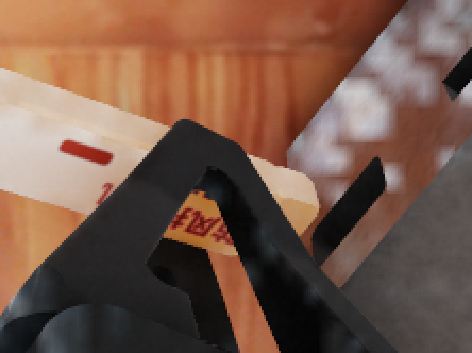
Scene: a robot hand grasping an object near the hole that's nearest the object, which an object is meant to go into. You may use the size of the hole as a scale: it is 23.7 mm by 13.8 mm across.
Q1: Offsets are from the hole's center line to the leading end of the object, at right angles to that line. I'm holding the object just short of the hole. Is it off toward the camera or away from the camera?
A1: It's off away from the camera.
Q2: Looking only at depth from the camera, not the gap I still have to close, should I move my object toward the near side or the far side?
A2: Toward the near side.
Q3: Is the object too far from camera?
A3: Yes
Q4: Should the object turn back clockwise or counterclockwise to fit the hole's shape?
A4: counterclockwise
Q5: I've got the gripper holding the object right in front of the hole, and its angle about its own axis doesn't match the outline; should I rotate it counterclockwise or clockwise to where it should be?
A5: Rotate it 9° counterclockwise.
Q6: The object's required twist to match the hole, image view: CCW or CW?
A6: CCW
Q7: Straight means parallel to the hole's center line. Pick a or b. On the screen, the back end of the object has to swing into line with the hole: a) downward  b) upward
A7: b
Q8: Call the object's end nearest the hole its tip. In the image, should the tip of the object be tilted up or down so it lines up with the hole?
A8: down
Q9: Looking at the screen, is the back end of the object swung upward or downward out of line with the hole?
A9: downward
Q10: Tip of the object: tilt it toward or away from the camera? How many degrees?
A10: Toward, 13°
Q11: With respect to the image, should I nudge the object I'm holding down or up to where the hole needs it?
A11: up
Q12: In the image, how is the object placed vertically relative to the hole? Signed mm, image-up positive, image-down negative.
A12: -7.9 mm
